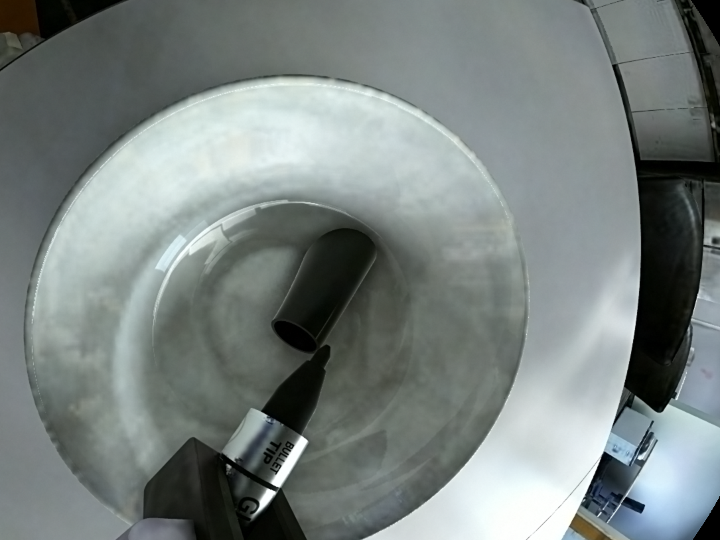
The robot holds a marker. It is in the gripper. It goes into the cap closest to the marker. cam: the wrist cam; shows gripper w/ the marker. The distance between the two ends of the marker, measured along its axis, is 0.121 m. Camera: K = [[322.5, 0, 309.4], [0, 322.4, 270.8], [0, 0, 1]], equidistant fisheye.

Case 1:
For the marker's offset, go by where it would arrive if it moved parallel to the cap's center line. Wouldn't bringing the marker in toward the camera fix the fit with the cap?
No
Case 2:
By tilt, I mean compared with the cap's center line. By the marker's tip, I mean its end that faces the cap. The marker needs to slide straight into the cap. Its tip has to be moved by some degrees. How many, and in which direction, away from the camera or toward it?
4 degrees, away from the camera.
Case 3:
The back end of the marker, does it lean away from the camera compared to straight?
Yes
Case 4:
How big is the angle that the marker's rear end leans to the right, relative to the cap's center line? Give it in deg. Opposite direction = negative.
-1
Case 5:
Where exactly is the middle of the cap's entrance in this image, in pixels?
(294, 336)
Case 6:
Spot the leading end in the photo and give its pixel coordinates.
(328, 345)
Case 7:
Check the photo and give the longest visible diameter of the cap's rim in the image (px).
48
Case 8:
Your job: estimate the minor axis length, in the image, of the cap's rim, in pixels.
20
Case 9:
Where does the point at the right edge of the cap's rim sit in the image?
(315, 349)
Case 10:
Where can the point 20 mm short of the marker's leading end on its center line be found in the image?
(287, 412)
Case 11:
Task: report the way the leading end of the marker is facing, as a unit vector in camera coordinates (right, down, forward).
[0.49, -0.70, 0.53]
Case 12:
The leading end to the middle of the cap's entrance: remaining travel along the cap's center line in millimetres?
0.9 mm
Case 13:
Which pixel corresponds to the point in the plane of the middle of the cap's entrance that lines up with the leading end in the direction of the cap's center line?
(329, 342)
